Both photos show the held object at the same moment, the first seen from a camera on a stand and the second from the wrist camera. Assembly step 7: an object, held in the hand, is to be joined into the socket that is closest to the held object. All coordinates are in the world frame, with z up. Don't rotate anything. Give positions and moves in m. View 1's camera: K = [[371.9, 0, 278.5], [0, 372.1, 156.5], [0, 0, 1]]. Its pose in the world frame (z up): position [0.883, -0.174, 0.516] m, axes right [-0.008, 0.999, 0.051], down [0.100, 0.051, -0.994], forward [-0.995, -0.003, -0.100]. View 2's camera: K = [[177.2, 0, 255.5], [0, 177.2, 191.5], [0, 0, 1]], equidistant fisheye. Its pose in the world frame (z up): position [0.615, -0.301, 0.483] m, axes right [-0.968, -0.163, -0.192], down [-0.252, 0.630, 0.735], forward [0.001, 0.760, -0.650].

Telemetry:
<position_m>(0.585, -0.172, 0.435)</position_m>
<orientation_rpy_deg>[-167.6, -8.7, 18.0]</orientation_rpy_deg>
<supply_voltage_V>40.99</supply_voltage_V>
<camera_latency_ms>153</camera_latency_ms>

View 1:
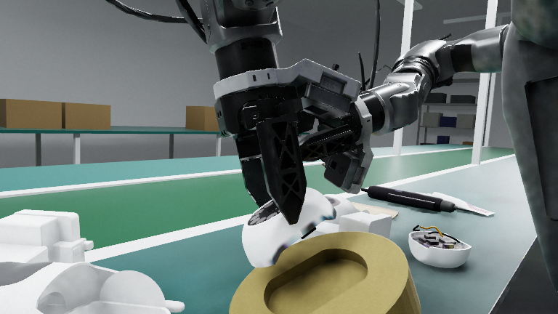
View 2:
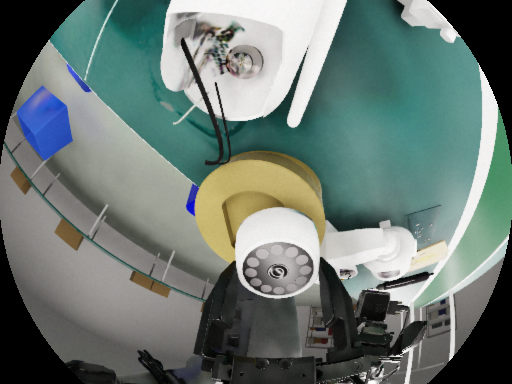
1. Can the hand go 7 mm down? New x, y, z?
(0.585, -0.172, 0.428)
